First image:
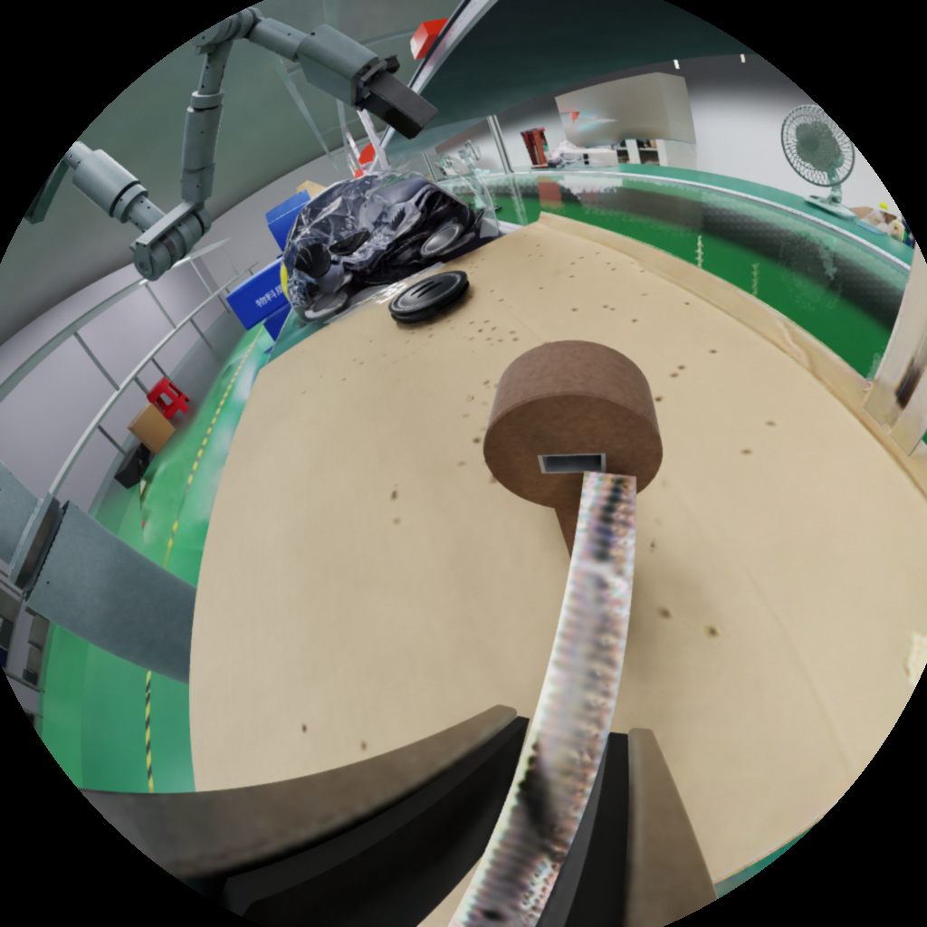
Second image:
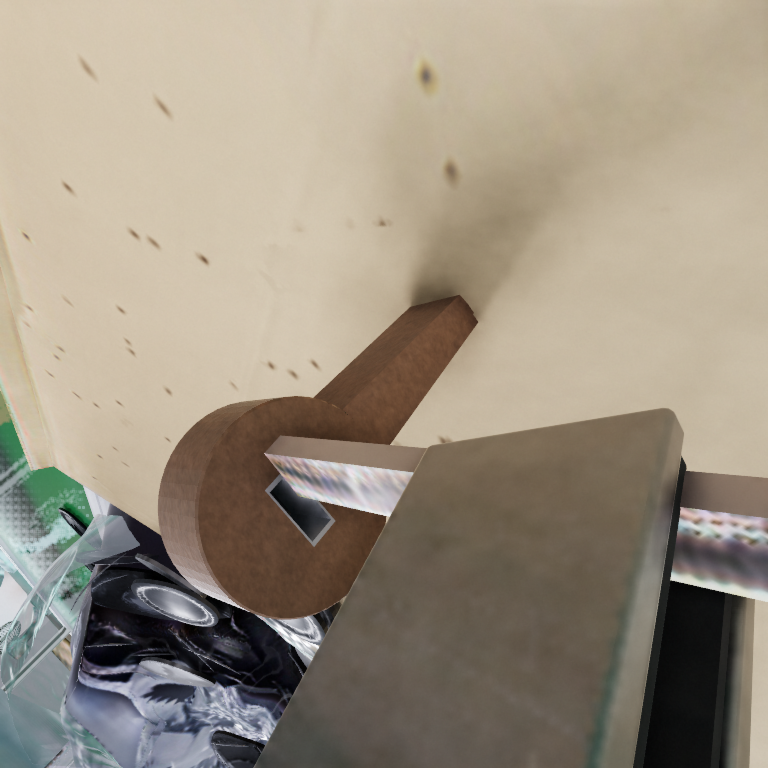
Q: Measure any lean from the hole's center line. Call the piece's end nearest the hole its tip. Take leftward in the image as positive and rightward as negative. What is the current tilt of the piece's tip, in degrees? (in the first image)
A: -5°

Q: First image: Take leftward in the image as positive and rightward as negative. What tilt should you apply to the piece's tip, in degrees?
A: 5°

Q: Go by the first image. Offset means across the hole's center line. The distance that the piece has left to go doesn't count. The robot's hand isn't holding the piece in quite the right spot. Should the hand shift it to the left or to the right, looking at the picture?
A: It should shift it to the left.

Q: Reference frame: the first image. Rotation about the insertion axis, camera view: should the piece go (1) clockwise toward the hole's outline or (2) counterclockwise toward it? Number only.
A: 1
